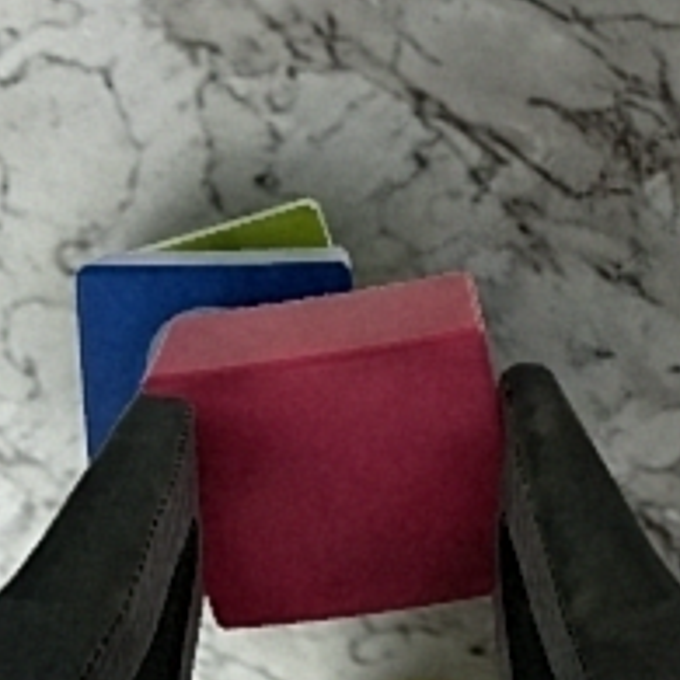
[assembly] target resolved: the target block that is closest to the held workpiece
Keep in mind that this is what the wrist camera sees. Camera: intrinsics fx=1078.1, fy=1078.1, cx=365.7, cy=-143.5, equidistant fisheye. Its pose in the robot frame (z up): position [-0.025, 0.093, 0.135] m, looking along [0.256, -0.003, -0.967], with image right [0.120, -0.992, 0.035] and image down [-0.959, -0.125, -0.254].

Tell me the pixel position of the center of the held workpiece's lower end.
(346, 420)
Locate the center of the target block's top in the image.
(218, 397)
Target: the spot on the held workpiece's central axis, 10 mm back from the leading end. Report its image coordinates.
(343, 469)
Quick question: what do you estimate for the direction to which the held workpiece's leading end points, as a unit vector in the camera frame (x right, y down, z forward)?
[0.01, 0.02, 1.00]
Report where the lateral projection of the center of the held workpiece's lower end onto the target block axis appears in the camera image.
(213, 409)
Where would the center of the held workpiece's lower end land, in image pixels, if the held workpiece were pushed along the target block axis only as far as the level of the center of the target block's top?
(345, 408)
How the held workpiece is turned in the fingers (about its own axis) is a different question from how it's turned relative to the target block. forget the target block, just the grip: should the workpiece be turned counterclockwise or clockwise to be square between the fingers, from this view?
clockwise
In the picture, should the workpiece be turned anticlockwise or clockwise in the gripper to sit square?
clockwise
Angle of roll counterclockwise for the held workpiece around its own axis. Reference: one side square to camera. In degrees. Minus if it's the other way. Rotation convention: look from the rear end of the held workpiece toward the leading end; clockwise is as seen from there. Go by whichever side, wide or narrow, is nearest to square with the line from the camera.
14
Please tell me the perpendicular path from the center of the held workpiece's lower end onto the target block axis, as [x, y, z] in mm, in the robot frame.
[-0.6, 13.6, 0.0]
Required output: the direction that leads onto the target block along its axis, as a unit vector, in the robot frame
[0.00, 0.00, -1.00]
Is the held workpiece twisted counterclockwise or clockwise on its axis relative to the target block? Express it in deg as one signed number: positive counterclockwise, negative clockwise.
8
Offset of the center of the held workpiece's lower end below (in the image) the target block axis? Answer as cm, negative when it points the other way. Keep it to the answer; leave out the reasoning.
0.1
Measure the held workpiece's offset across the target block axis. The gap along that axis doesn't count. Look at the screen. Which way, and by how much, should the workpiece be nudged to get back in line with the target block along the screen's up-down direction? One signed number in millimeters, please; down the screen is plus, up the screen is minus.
-1 mm
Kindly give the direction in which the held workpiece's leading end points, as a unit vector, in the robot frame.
[0.23, -0.01, -0.97]
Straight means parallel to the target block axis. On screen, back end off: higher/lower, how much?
Lower, 13°
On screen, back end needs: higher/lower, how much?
Higher, 13°
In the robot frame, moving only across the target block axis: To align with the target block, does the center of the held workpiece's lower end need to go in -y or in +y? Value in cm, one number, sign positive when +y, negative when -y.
1.4
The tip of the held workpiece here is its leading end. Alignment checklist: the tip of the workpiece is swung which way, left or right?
right
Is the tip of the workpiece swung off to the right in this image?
Yes.
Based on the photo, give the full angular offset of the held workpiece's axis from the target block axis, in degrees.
14
